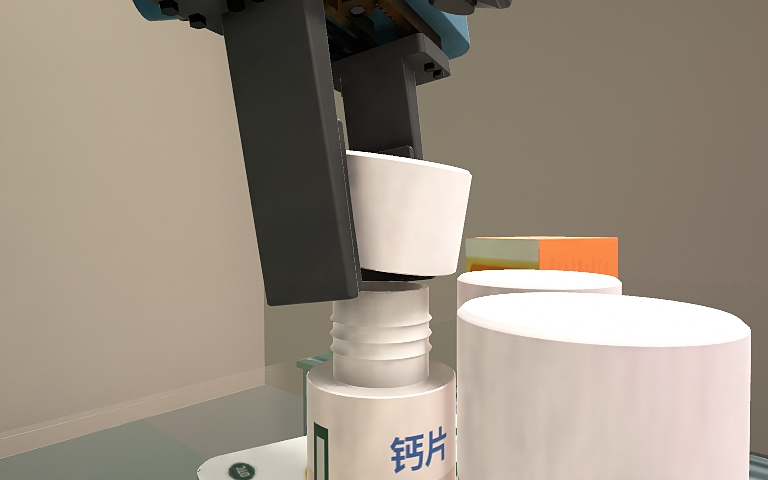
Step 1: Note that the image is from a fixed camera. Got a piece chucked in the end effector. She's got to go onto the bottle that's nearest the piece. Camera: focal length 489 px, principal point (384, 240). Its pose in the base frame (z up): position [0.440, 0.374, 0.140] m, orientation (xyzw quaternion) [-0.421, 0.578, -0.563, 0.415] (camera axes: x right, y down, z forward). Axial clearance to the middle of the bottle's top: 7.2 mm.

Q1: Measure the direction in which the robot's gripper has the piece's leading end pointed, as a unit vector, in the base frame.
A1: [0.12, 0.12, -0.98]
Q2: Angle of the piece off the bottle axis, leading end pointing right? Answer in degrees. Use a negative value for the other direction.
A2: -9
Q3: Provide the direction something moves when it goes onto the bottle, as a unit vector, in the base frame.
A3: [0.00, 0.00, -1.00]
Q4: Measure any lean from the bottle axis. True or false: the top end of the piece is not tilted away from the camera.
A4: True
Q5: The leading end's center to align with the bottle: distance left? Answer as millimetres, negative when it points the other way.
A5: 0.4
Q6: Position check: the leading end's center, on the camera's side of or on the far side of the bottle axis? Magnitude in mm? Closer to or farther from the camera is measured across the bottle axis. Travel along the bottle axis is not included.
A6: Unclear from this view: somewhere between 8.0 mm to the camera's side and 3.0 mm to the far side. A closer look or another angle would help.
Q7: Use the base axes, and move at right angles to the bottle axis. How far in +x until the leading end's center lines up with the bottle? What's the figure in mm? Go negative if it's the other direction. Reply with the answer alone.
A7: -0.2
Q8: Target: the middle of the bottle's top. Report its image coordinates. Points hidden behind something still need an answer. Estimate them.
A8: (380, 285)
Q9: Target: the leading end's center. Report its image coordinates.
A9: (381, 259)
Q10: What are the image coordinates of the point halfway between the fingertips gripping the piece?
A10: (362, 287)
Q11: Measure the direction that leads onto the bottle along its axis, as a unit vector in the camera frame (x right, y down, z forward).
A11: [0.01, 1.00, 0.02]
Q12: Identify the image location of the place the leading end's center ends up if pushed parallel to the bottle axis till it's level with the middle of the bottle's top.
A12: (382, 285)
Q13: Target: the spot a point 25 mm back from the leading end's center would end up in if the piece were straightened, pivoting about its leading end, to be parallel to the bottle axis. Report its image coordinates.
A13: (381, 167)
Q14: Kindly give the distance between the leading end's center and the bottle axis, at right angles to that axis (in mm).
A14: 0.5 mm
